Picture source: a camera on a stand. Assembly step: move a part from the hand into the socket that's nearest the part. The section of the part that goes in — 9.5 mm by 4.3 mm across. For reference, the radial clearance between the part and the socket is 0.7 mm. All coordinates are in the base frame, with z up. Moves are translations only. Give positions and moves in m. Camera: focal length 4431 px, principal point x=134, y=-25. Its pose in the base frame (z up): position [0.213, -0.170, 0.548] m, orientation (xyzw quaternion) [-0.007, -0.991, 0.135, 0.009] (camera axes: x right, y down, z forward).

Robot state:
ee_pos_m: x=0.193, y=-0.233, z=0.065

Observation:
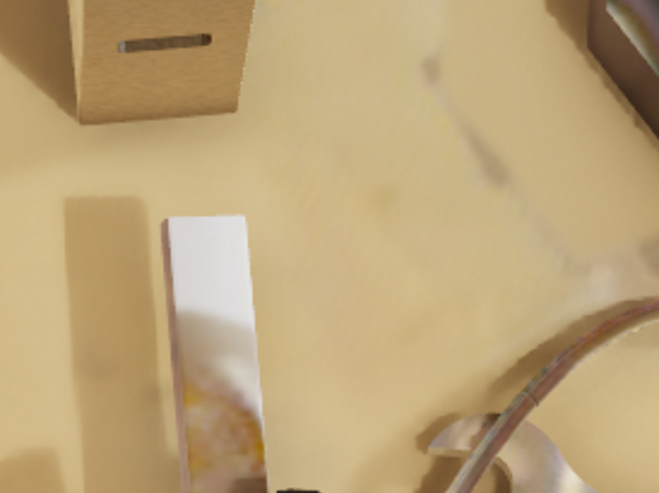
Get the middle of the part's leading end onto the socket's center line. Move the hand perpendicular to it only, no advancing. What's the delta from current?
x=0.003, y=0.000, z=0.003
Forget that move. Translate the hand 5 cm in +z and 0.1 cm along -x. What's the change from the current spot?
x=-0.001, y=0.000, z=0.050
